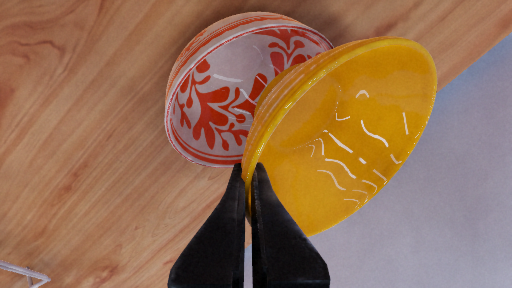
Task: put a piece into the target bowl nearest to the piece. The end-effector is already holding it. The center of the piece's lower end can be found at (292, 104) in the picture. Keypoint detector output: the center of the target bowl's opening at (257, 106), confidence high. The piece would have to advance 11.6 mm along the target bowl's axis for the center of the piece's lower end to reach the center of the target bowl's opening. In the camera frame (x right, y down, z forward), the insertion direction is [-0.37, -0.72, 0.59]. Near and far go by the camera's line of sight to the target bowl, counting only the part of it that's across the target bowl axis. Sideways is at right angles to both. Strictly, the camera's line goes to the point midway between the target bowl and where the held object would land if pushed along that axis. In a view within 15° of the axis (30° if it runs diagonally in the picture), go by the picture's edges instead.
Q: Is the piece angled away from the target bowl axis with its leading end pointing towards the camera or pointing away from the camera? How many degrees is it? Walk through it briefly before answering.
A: Leading end at (292, 104)
50 mm back along its center line: (348, 153)
If it were straight, that would be at (332, 166)
The difference has a component of 1.8 px towards the camera
At about 0.93 px/mm, that's 1.8 / 0.93 = 1.9 mm
Its back end leans asin(1.9 / 50) = 2° that way, so its leading end points away from the camera
Answer: away, 2°

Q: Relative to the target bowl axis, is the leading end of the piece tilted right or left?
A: left

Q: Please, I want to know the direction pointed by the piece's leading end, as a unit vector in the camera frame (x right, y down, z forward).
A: [-0.53, -0.57, 0.63]

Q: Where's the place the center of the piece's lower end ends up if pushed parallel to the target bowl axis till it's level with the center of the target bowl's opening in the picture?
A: (284, 91)
